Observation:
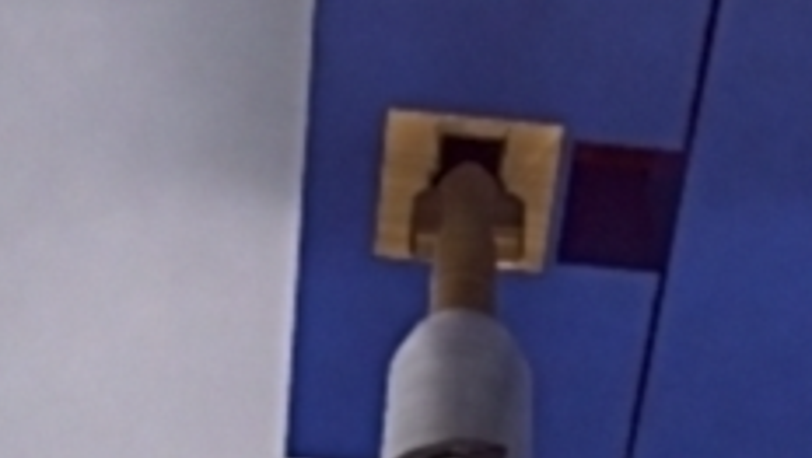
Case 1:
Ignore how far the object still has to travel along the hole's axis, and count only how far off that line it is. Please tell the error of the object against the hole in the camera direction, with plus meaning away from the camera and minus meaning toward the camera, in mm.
-4.0 mm

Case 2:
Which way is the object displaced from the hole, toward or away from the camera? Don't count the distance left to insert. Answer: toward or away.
toward

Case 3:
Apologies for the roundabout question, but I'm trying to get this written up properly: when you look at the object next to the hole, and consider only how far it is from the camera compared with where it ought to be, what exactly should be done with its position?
Move it farther from the camera

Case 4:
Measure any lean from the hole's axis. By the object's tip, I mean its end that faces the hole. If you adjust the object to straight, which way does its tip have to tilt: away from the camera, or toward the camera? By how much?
Away from the camera, 6 degrees

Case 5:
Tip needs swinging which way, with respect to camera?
Away from the camera.
